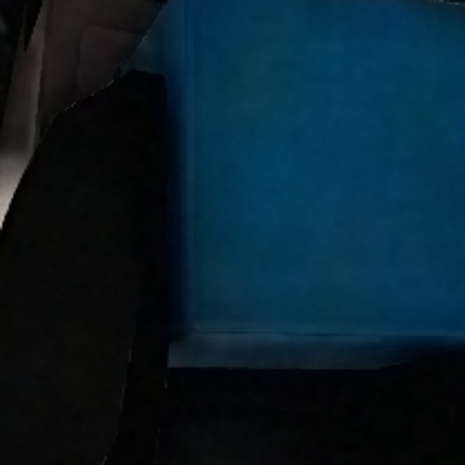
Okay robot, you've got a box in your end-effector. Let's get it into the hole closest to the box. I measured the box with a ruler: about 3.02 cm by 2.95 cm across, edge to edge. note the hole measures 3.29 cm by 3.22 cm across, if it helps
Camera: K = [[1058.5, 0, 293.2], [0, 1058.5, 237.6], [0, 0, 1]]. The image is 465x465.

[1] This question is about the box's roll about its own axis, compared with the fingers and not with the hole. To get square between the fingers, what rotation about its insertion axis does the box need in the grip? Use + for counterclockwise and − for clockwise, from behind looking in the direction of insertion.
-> -5.2°
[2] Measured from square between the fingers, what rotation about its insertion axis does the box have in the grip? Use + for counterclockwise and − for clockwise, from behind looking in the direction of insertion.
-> 5.2°
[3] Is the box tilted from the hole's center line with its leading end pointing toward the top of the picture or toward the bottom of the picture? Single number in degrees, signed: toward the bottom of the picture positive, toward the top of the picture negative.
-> -0.3
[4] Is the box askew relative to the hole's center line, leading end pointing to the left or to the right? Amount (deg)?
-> right, 0.1°
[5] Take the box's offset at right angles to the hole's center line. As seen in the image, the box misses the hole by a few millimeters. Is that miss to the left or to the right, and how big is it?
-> To the left, 1.1 mm
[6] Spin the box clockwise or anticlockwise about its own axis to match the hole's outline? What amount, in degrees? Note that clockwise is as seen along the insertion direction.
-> clockwise, 4.2°
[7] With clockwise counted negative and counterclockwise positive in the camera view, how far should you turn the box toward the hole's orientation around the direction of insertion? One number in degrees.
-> -4.2°
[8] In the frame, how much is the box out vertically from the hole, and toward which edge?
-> 1.3 mm, toward the bottom edge
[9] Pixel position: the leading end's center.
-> (247, 231)
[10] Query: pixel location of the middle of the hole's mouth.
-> (250, 225)
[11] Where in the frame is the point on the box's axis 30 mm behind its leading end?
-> (364, 155)
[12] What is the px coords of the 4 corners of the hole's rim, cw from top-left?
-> (113, 61), (388, 110), (382, 383), (87, 358)
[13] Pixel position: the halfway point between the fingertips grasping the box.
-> (297, 159)
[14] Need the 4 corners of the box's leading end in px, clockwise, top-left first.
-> (108, 86), (369, 112), (380, 370), (105, 369)
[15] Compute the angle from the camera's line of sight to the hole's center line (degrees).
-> 22.7°
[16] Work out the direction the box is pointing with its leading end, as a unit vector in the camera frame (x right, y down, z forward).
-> [-0.36, 0.20, 0.91]
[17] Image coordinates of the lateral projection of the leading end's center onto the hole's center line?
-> (256, 220)
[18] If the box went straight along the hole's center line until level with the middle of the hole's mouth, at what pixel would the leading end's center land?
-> (241, 235)
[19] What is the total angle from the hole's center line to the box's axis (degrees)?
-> 0.4°
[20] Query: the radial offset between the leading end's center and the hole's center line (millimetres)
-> 1.7 mm
